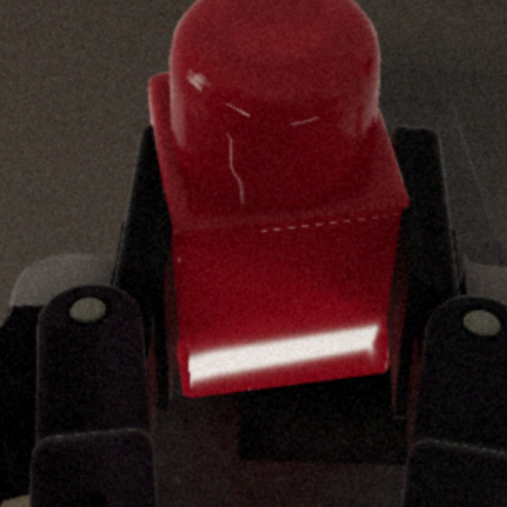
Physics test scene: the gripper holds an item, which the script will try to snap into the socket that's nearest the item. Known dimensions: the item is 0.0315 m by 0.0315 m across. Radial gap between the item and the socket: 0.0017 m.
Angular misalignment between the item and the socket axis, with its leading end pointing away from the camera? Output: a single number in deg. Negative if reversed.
0
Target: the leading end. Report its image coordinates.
(270, 303)
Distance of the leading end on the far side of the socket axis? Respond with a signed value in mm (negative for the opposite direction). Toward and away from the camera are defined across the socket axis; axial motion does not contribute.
1.4
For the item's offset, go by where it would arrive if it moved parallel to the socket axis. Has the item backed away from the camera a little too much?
Yes
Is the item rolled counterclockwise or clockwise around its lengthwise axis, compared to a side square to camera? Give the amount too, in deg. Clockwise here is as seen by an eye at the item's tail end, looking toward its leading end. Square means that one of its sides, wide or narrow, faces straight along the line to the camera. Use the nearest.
10° counterclockwise
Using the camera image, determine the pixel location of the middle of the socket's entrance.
(346, 370)
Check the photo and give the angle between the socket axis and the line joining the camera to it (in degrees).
34
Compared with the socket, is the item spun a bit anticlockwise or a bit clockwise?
anticlockwise
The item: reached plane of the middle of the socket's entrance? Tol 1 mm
No
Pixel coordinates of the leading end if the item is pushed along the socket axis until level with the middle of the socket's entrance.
(268, 356)
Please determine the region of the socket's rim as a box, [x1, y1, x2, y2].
[237, 284, 462, 467]
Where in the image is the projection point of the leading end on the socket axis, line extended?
(352, 316)
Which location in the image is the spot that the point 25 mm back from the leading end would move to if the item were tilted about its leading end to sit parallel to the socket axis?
(273, 196)
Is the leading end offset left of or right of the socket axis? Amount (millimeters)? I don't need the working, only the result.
13.0 mm left
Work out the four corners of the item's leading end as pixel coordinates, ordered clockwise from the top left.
(160, 240), (347, 217), (390, 373), (183, 399)
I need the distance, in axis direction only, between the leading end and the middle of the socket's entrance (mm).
14.7
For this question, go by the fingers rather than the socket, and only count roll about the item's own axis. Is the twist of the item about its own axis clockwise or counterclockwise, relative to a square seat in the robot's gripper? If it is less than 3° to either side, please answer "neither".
Counterclockwise
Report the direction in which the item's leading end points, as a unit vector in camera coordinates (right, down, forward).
[0.02, 0.67, 0.74]
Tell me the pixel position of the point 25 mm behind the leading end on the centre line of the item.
(272, 196)
